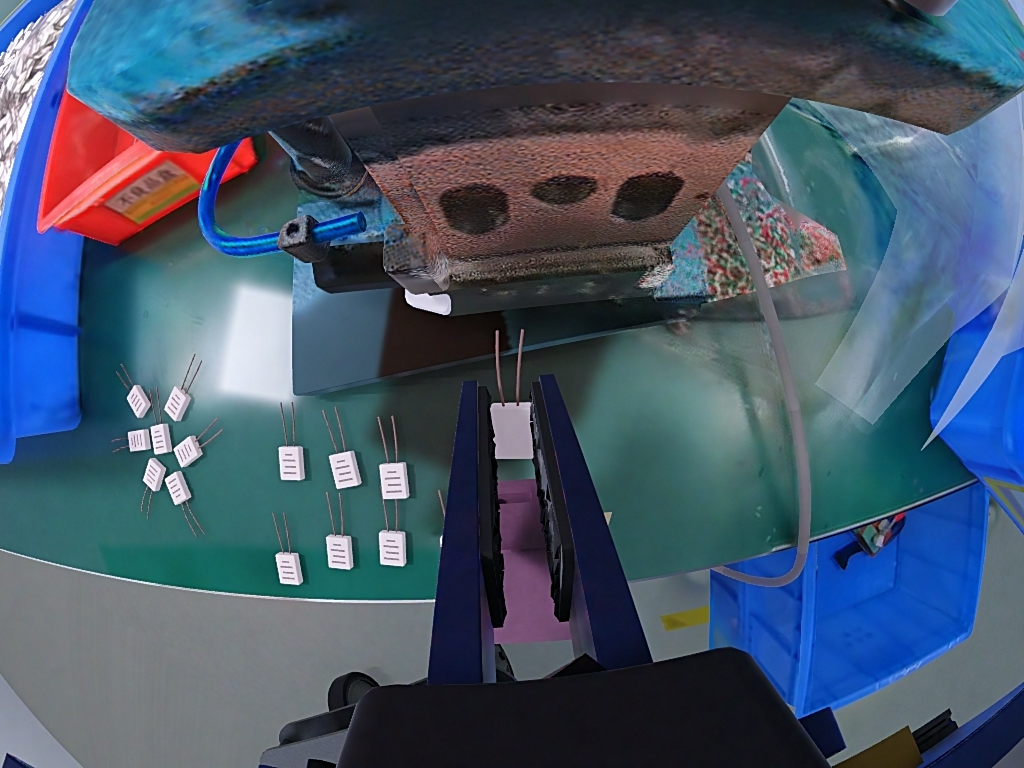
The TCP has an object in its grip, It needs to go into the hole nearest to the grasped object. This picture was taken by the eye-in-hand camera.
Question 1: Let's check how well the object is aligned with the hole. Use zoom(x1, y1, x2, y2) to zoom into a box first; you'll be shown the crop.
zoom(360, 280, 660, 580)
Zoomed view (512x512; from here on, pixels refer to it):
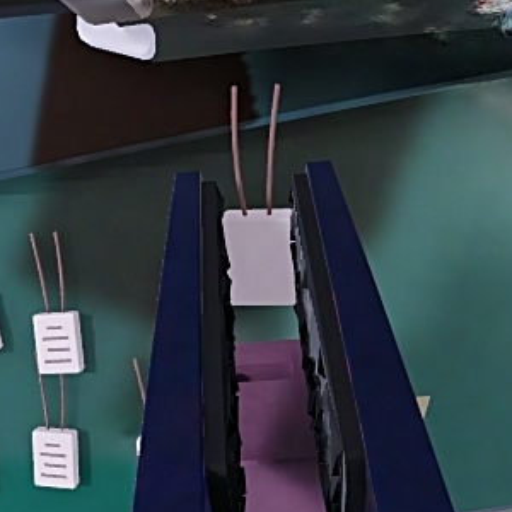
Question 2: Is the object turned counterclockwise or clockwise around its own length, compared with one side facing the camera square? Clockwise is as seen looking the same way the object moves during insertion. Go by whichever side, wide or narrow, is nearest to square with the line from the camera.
Clockwise
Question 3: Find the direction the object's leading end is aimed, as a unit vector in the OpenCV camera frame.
[0.07, 0.93, 0.35]
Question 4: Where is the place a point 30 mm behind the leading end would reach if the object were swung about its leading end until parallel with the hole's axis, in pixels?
(247,113)
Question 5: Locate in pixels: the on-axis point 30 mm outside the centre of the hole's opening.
(244,210)
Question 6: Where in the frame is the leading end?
(264,299)
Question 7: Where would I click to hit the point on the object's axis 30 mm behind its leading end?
(249,115)
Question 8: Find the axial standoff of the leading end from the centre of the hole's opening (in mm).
16.6 mm
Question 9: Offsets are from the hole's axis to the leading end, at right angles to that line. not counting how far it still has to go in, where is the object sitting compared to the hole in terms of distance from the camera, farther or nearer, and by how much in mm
nearer, 4.7 mm
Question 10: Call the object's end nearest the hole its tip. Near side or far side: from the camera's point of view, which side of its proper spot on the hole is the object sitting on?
Near side
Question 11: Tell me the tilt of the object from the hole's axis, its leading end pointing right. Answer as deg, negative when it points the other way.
-1
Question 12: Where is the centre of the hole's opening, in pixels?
(260,372)
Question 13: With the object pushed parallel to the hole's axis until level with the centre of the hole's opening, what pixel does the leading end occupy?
(272,386)
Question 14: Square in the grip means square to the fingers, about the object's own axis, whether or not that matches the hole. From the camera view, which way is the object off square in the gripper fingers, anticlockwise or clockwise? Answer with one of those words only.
clockwise
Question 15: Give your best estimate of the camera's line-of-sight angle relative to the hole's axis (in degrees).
57°
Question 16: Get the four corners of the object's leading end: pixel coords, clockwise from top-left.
(233,292), (299,291), (296,306), (228,306)
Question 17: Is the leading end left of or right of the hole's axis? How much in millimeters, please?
Right, 1.7 mm
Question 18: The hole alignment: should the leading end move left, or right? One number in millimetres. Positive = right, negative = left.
-1.7
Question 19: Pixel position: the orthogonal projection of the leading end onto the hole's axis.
(252,286)
